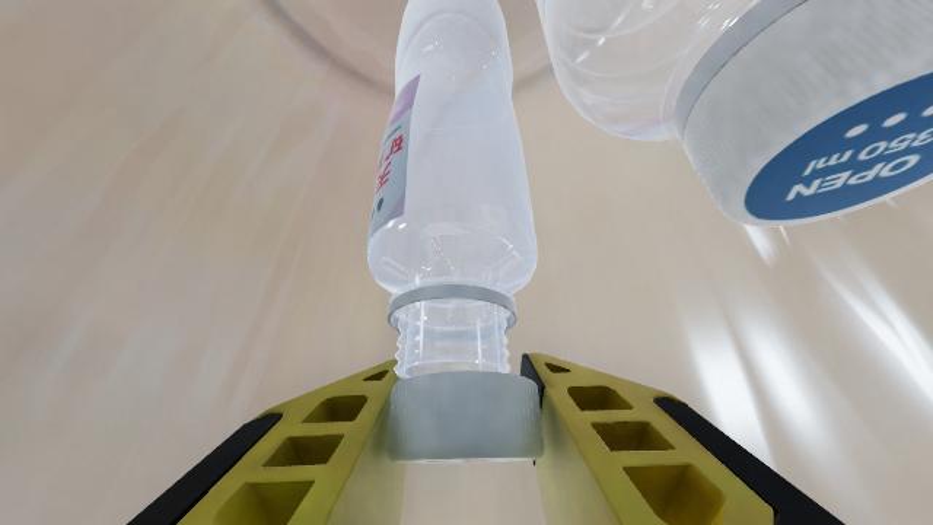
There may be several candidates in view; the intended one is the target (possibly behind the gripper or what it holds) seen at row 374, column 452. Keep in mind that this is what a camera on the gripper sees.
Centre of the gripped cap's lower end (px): (464, 389)
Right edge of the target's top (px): (510, 373)
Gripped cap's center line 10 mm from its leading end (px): (465, 436)
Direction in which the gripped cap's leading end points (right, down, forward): [-0.02, -0.83, 0.56]
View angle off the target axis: 79°
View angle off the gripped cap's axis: 78°
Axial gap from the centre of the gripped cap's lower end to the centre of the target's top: 4 mm
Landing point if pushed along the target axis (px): (464, 374)

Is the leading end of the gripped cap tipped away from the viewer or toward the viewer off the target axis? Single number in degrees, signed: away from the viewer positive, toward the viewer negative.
3

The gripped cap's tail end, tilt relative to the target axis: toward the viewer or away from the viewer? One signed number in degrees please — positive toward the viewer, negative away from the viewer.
3
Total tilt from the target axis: 3°
